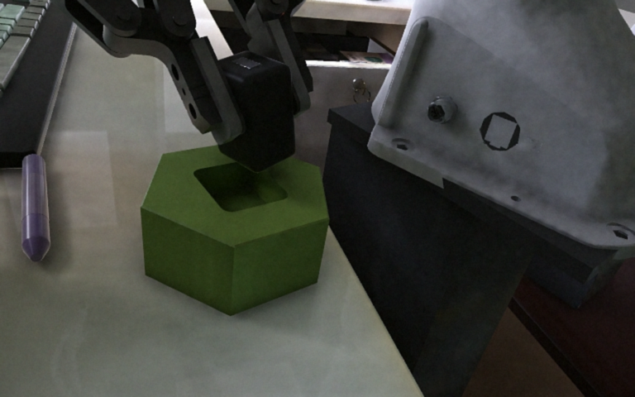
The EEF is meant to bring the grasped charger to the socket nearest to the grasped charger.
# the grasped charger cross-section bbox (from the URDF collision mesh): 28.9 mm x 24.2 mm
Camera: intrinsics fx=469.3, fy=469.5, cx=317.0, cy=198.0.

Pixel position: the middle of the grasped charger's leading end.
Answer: (257, 154)
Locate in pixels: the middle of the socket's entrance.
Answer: (240, 183)
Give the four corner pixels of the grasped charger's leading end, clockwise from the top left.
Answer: (218, 153), (258, 135), (297, 155), (257, 176)
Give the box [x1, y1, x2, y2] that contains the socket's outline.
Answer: [190, 158, 292, 214]
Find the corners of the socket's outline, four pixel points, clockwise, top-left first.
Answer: (190, 170), (252, 158), (292, 197), (226, 214)
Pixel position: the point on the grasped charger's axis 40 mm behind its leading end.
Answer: (247, 67)
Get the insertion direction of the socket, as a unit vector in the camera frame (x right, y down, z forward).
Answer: [-0.14, 0.83, 0.54]
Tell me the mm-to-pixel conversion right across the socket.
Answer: 2.4
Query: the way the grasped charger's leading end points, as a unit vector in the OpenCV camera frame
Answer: [0.03, 0.80, 0.60]
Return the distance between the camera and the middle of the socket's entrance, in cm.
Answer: 19.9 cm
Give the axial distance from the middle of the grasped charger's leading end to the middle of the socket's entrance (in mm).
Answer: 5.7 mm
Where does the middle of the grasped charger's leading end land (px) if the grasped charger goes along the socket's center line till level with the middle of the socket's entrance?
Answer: (256, 165)
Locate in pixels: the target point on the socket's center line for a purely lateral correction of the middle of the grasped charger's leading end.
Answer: (241, 172)
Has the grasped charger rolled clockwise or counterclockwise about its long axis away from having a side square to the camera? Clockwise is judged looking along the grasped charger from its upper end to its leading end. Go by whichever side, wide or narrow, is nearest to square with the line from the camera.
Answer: counterclockwise
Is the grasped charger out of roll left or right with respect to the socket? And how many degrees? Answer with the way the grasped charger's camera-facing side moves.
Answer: right, 10 degrees
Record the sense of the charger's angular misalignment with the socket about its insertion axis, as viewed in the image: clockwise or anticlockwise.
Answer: anticlockwise
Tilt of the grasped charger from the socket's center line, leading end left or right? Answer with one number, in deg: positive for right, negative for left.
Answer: 10
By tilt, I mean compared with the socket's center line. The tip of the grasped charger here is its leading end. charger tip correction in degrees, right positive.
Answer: -10
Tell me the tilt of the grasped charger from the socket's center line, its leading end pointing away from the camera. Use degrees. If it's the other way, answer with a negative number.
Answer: 3
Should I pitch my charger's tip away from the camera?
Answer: No.
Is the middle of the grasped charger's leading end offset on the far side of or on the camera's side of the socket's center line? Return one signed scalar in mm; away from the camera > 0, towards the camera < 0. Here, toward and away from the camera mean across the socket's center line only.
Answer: 16.5
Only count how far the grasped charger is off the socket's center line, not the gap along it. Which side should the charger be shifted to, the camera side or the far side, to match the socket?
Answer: The camera side, 16.5 mm.
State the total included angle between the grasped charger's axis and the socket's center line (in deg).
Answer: 11 degrees
